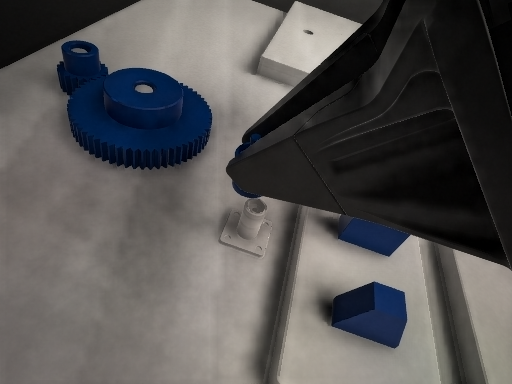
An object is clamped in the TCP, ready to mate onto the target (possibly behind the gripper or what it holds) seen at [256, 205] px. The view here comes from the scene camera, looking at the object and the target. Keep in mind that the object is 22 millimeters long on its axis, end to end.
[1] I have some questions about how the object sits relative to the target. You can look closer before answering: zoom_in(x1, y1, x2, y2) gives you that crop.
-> zoom_in(190, 110, 320, 240)
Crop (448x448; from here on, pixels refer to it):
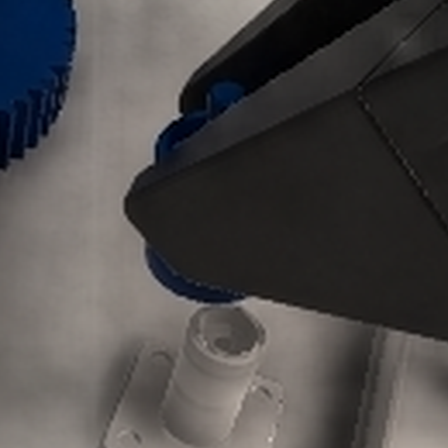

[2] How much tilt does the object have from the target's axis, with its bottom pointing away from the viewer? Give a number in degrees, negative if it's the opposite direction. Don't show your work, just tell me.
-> 3

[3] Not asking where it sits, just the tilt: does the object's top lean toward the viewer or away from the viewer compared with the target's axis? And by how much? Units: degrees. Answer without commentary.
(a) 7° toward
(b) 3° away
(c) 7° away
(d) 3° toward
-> d

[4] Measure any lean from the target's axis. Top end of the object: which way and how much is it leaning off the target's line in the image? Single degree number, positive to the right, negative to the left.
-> -9°

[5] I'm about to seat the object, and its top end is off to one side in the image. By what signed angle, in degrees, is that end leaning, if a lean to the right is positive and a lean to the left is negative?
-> -9°

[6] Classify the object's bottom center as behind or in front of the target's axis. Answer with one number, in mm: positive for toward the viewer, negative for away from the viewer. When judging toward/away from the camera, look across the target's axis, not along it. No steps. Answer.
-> -6

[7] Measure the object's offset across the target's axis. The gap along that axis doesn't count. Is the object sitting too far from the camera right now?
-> Yes
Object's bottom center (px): (212, 256)
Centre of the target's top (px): (228, 330)
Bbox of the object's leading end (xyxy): [145, 210, 279, 306]
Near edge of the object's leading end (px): (195, 304)
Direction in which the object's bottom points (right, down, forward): [-0.08, 0.68, 0.73]
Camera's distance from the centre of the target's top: 11.6 cm
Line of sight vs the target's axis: 43°
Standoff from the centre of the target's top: 3 mm
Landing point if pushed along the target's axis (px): (205, 278)
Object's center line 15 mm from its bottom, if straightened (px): (248, 148)
